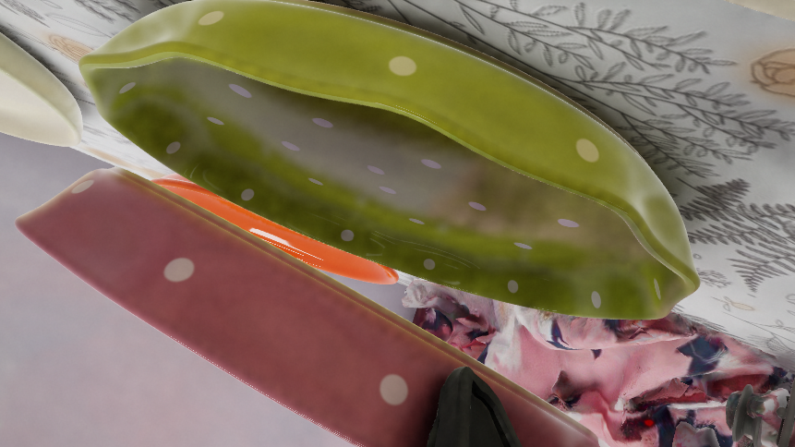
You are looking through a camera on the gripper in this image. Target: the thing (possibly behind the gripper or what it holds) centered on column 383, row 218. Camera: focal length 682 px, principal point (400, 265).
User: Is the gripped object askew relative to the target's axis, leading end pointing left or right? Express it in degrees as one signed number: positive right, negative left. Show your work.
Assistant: Leading end at (358, 304)
20 mm back along its center line: (328, 357)
If it were straight, that would be at (337, 361)
The difference has a component of 10.0 px left
At about 3.06 px/mm, that's 10.0 / 3.06 = 3.3 mm
Its rear end leans asin(3.3 / 20) = 9° that way, so its leading end points right
Answer: 9
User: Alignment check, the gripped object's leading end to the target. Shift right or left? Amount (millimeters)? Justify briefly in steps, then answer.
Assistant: Leading end at (358, 304), target at (383, 218)
Gap along the axis ≈ 30.0 mm
Pushed straight in, it lands at (388, 220)
Its miss has a component of 5.6 px right
Scale that way ≈ 2.97 px/mm
Offset = 5.6 / 2.97 = 1.9 mm
Answer: Left, 1.9 mm
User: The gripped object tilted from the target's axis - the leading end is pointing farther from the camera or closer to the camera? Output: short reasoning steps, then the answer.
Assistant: If it were straight, the gripped object would be seen about 85° from end-on
It's seen about 88° from end-on
Its rear end leans 88 - 85 = 3° farther from the camera, so its leading end points closer to the camera
Answer: Closer
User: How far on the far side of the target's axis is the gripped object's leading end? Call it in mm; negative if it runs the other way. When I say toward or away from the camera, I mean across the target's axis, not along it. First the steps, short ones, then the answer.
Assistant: Leading end at (358, 304), target at (383, 218)
Gap along the axis ≈ 30.0 mm
Pushed straight in, it lands at (388, 220)
Its miss has a component of 0.6 px farther from the camera
Scale that way ≈ 0.64 px/mm
Offset = 0.6 / 0.64 = 0.9 mm
Answer: 0.9
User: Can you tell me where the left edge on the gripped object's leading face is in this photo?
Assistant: (129, 176)
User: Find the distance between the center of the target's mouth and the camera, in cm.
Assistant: 23.0 cm
